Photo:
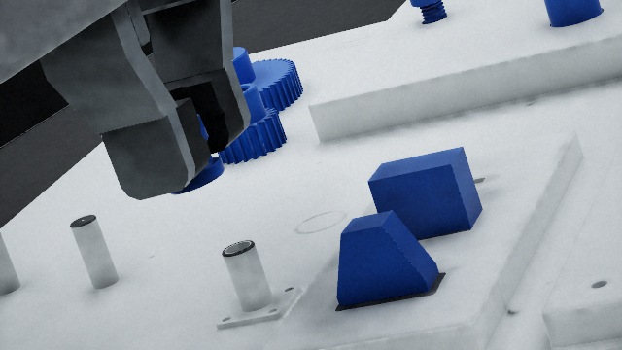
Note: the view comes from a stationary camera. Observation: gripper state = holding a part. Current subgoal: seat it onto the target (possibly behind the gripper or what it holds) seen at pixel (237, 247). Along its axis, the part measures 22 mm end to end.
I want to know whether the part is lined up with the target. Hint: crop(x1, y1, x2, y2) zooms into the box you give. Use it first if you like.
crop(150, 100, 320, 270)
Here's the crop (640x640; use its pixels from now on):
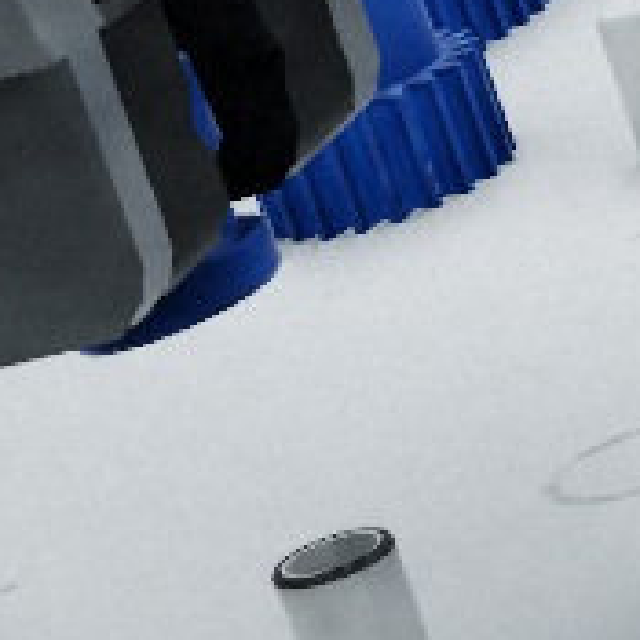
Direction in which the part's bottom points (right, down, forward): [0.38, 0.90, 0.22]
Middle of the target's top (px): (331, 553)
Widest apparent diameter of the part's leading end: 230 px
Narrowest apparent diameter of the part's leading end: 46 px
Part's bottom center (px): (179, 308)

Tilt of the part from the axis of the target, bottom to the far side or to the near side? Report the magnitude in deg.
3° to the near side

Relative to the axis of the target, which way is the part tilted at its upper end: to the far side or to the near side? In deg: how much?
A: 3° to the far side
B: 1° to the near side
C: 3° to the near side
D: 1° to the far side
A
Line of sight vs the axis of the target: 73°
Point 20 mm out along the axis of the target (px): (229, 269)
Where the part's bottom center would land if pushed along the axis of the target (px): (273, 569)
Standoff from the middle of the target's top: 18.4 mm

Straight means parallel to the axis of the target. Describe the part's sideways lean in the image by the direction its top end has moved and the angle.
Left, 4°

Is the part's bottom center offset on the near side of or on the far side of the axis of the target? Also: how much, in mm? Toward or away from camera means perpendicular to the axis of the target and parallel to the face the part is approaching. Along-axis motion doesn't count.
1.1 mm to the far side
